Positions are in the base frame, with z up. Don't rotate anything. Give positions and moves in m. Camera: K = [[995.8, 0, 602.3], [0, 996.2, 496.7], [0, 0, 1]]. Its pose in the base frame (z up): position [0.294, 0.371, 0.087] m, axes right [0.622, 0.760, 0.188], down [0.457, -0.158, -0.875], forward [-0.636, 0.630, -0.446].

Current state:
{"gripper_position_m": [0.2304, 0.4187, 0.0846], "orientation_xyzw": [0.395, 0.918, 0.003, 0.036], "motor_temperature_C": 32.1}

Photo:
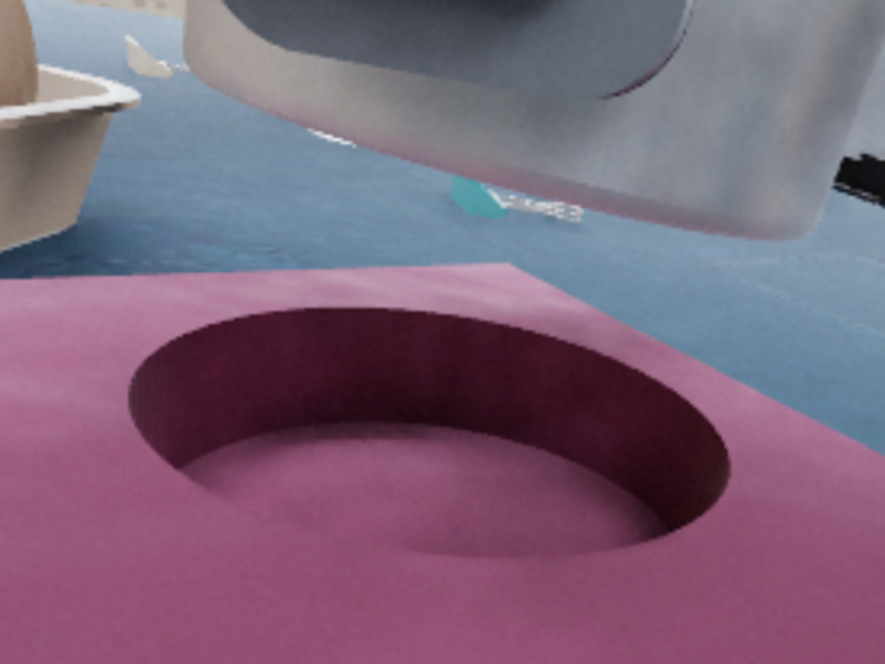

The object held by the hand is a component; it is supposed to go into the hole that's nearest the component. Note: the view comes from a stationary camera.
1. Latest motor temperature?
32.1 C
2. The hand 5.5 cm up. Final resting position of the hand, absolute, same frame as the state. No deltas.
[0.2304, 0.4187, 0.1396]
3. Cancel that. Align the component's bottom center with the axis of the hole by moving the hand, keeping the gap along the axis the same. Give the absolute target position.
[0.2286, 0.4169, 0.0846]
